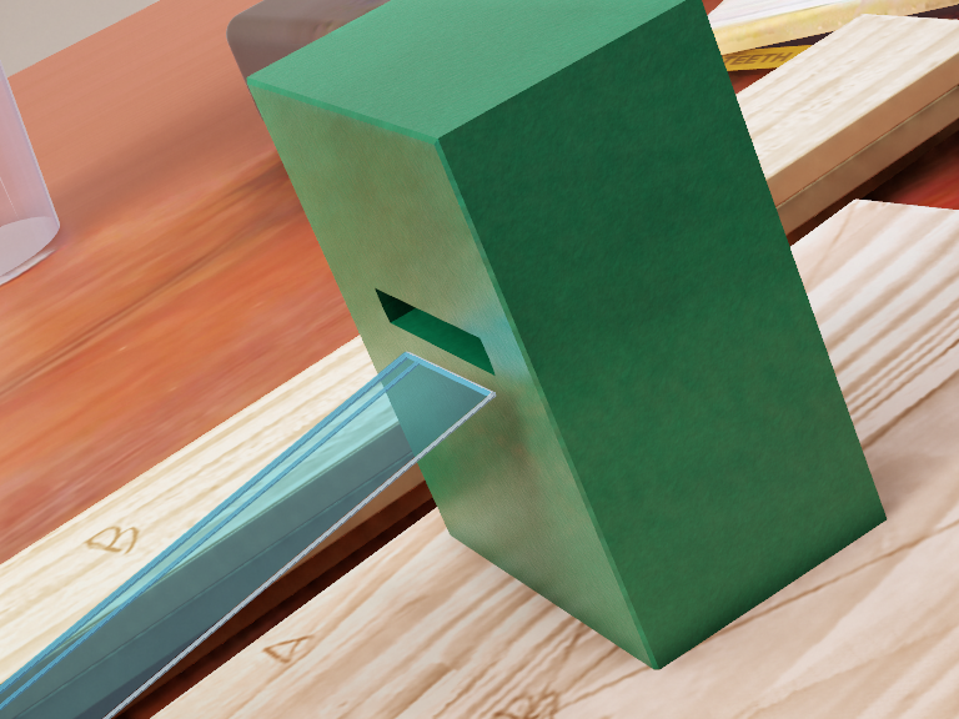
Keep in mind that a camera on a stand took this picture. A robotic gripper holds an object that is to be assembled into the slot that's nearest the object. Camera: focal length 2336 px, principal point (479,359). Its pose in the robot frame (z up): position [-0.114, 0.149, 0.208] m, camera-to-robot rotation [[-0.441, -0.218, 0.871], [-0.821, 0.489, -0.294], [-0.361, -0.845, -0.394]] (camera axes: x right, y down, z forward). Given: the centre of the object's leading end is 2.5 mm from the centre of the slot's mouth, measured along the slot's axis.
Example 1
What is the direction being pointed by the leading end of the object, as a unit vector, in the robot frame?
[-0.01, -0.99, 0.17]

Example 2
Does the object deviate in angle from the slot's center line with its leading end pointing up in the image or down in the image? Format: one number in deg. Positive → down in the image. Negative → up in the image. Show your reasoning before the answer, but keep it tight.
Leading end at (450,371)
50 mm back along its center line: (195,583)
If it were straight, that would be at (167,539)
The difference has a component of 52.4 px down in the image
At about 6.82 px/mm, that's 52.4 / 6.82 = 7.7 mm
Its rear end leans asin(7.7 / 50) = 9° that way, so its leading end points up in the image
=> -9

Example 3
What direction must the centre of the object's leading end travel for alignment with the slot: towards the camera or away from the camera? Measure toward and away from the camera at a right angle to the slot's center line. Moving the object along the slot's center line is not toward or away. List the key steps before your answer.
Leading end at (450,371), slot at (432,330)
Gap along the axis ≈ 2.5 mm
Pushed straight in, it lands at (464,363)
Its miss has a component of 10.3 px towards the camera
Scale that way ≈ 1.86 px/mm
Offset = 10.3 / 1.86 = 5.5 mm
=> Away

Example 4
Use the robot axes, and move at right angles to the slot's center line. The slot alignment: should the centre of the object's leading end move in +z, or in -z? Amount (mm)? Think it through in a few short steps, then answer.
Move down in the image ≈ -6.9 mm, along [-0.40, 0.00, -0.92]
Move away from the camera ≈ 5.5 mm, along [0.92, 0.00, -0.40]
z: -6.9 × -0.92 + 5.5 × -0.4 = 4.1 mm
=> +z, 4.1 mm

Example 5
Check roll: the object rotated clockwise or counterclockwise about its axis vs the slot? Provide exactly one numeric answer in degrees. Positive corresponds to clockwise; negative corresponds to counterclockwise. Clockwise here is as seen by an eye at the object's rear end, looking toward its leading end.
-3

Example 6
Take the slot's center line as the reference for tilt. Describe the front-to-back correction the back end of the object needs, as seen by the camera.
Leaning toward the camera

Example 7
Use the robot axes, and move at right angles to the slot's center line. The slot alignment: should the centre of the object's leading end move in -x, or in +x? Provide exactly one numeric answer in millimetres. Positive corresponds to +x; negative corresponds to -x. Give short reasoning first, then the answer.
Move down in the image ≈ -6.9 mm, along [-0.40, 0.00, -0.92]
Move away from the camera ≈ 5.5 mm, along [0.92, 0.00, -0.40]
x: -6.9 × -0.4 + 5.5 × 0.92 = 7.8 mm
=> 7.8
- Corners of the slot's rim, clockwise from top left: (373,287), (480,338), (496,376), (389,322)
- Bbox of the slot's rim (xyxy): [373, 287, 496, 376]
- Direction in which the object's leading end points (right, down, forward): [0.75, -0.62, 0.22]
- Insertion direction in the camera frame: [0.82, -0.49, 0.29]
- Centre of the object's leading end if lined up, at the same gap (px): (419,337)
